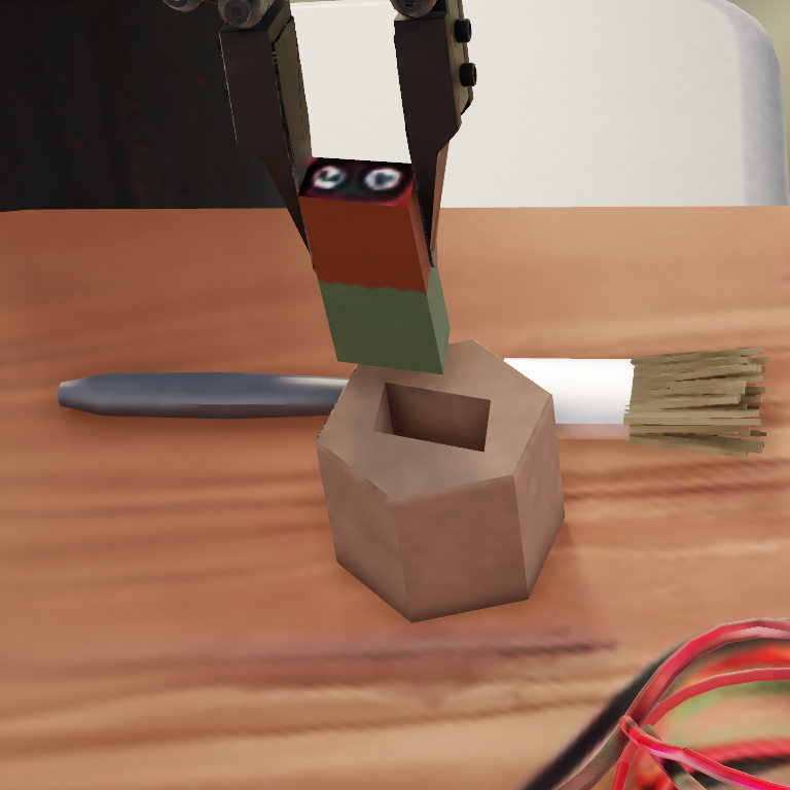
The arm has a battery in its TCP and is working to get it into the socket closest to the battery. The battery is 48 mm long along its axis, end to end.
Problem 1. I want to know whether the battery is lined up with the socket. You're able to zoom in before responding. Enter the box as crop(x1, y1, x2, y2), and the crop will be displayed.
crop(200, 130, 660, 590)
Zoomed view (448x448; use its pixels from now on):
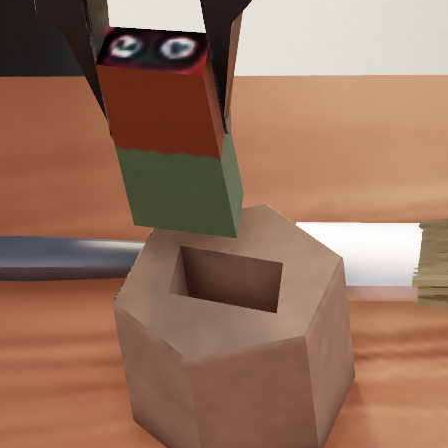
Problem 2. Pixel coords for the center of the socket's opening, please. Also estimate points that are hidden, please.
[227, 278]
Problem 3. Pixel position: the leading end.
[190, 210]
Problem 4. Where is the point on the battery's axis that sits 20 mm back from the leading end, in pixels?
[176, 144]
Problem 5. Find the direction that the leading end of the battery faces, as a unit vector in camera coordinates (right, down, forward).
[0.17, 0.75, 0.64]
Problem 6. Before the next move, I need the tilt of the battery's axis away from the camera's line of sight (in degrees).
51
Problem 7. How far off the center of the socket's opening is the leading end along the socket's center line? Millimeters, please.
10 mm
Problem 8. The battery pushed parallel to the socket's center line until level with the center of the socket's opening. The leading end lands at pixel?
[195, 240]
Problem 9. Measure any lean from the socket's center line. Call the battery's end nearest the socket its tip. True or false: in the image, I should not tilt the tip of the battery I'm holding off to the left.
False
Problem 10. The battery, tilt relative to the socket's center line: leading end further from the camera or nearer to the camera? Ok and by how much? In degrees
2° nearer
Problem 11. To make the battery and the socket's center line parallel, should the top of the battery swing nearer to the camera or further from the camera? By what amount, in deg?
2° nearer
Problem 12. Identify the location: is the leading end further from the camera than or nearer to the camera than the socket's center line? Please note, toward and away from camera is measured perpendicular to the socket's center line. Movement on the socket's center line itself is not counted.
further
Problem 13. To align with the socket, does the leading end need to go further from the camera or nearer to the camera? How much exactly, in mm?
15 mm nearer
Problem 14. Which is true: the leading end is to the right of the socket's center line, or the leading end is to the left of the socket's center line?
left
